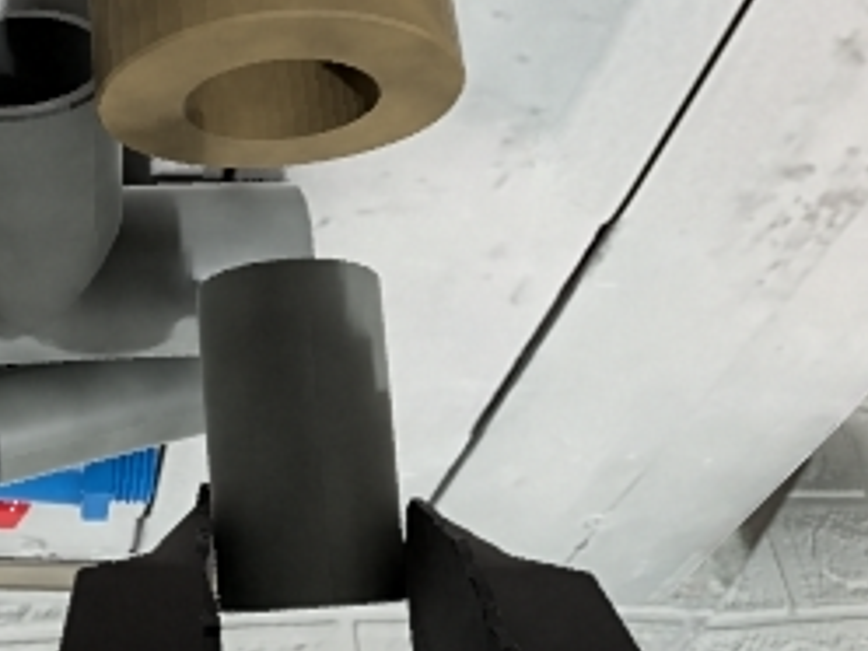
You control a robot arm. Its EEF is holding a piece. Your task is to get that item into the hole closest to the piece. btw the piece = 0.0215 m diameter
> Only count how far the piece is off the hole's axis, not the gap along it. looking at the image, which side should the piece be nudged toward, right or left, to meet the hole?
right
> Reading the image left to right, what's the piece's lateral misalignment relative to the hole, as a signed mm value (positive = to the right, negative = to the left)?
-1.6 mm
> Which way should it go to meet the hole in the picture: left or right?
Right
